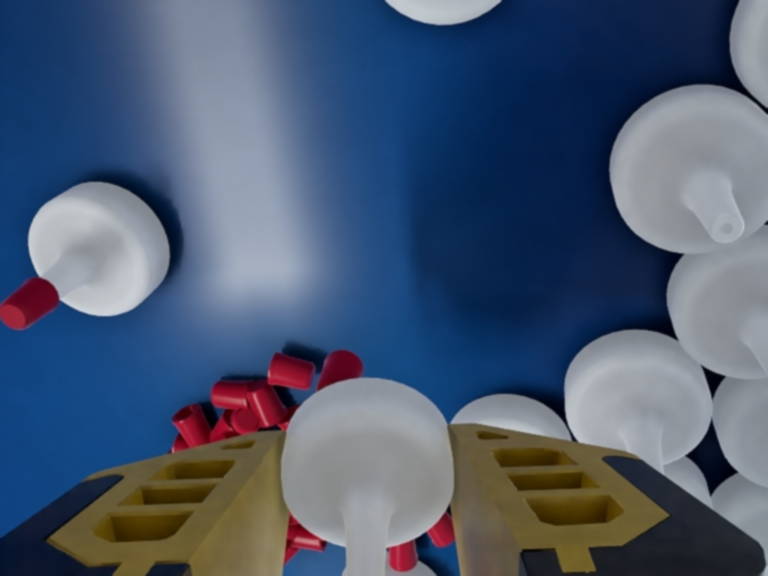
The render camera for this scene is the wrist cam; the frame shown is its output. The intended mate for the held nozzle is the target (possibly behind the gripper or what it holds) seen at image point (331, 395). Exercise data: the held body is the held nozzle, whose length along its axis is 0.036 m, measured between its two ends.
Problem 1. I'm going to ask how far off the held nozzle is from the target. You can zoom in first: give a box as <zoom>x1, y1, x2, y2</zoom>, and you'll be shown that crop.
<zoom>260, 310, 510, 560</zoom>
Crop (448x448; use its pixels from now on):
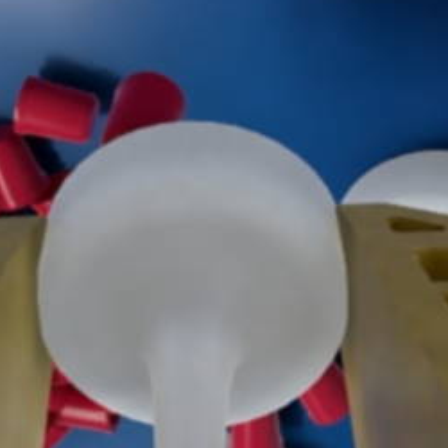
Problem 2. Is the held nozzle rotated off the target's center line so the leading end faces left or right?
left
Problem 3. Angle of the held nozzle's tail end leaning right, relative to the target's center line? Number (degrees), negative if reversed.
+11
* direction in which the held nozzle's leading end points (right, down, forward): [0.00, -0.44, 0.90]
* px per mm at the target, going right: 9.0
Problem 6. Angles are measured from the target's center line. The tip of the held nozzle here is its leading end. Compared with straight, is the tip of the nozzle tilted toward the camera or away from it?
The tip is tilted 4° away from the camera.
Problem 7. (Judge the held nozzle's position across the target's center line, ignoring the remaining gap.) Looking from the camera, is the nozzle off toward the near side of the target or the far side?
Far side
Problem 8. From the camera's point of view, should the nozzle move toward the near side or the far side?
Toward the near side.
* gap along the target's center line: 6.1 mm
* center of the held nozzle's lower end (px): [194, 246]
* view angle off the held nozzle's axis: 38 deg
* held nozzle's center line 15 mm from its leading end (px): [192, 342]
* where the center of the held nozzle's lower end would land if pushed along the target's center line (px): [205, 211]
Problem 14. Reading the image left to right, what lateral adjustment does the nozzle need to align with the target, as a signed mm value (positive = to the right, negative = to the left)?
-10.4 mm
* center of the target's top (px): [128, 152]
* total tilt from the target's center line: 11 deg
